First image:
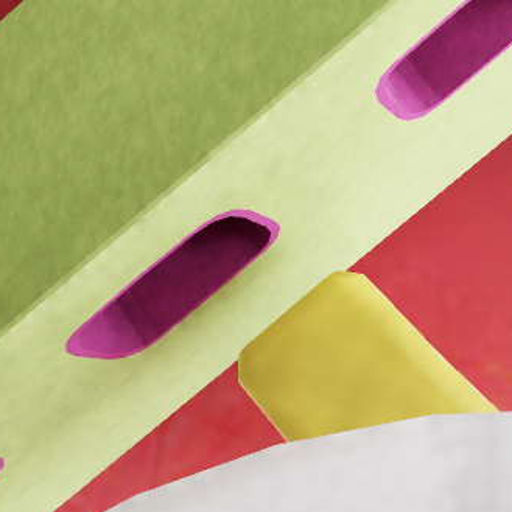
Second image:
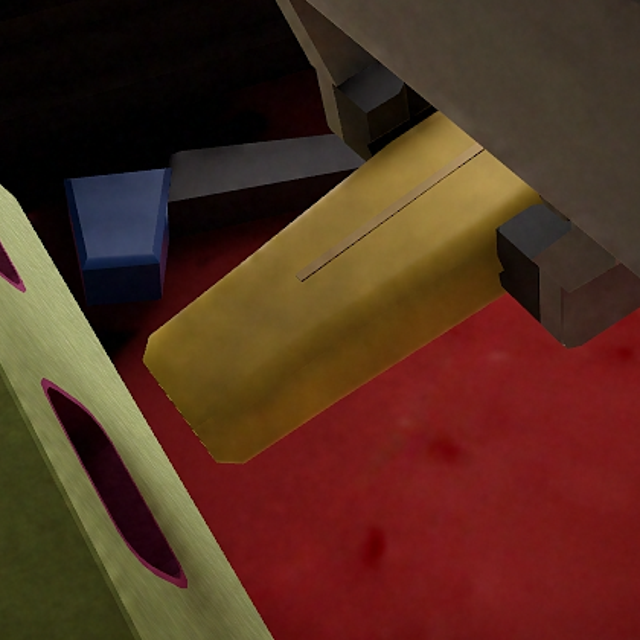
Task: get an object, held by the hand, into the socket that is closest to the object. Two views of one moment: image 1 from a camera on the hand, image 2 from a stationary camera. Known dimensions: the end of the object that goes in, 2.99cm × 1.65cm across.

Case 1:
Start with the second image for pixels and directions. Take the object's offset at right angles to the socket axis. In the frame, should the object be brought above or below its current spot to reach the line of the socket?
Below
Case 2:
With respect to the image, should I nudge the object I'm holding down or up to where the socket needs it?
down
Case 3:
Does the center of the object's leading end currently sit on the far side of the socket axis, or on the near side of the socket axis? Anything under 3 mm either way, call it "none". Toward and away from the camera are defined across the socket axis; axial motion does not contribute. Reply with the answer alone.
far side
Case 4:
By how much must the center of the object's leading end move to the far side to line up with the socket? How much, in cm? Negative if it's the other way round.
-1.5
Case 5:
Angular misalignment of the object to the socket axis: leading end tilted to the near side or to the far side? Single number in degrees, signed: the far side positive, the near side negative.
-9
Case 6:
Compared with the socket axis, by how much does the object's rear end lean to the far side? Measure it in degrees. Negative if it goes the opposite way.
9
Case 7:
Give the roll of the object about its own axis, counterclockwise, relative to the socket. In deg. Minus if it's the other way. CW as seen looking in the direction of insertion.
-13
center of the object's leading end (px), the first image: [292, 314]
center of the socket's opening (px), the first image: [176, 287]
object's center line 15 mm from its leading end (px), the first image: [349, 380]
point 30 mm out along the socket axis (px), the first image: [274, 435]
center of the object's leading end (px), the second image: [177, 410]
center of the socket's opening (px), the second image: [112, 480]
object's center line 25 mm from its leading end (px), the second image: [303, 320]
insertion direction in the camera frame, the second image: [-0.79, 0.60, 0.14]
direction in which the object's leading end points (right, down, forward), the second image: [-0.81, 0.58, -0.02]
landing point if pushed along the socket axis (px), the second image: [119, 453]
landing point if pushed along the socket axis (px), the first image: [254, 260]
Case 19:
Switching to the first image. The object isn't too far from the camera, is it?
Yes, it is.
